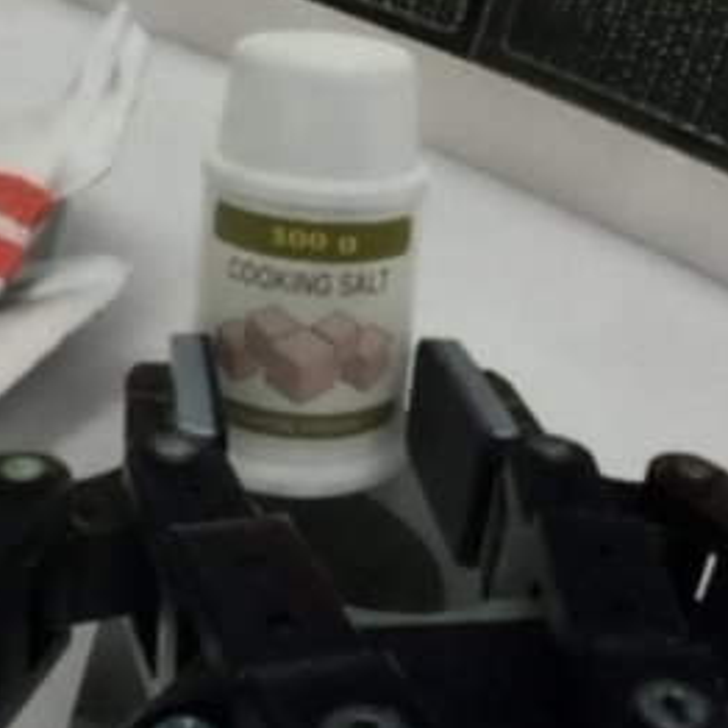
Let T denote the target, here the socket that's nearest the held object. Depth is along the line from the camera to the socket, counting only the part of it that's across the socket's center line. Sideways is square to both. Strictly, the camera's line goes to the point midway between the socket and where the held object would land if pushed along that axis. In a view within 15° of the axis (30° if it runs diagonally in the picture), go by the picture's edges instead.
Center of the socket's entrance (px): [321, 566]
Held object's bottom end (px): [289, 432]
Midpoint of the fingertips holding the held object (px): [304, 392]
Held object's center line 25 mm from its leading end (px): [302, 305]
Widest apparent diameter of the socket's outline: 264 px
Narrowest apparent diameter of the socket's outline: 182 px
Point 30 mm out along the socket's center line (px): [373, 444]
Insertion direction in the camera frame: [-0.19, 0.84, 0.51]
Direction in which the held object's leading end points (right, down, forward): [-0.04, 0.93, 0.36]
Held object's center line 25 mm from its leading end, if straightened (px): [328, 319]
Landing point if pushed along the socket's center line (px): [264, 505]
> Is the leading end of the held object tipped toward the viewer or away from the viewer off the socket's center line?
Toward
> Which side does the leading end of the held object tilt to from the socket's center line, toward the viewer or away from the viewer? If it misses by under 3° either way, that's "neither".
Toward
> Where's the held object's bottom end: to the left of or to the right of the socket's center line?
Left
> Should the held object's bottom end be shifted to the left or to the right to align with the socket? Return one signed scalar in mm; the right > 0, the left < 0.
+14.3
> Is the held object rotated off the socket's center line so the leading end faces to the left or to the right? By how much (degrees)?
Right, 12°
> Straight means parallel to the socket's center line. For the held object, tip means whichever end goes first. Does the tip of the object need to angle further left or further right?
Further left
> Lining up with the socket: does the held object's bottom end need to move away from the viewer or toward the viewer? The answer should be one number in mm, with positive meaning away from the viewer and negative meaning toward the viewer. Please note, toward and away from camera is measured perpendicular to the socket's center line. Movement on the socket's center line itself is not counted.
-10.5
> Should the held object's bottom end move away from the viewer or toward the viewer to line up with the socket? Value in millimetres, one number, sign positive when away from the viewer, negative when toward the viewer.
-10.5
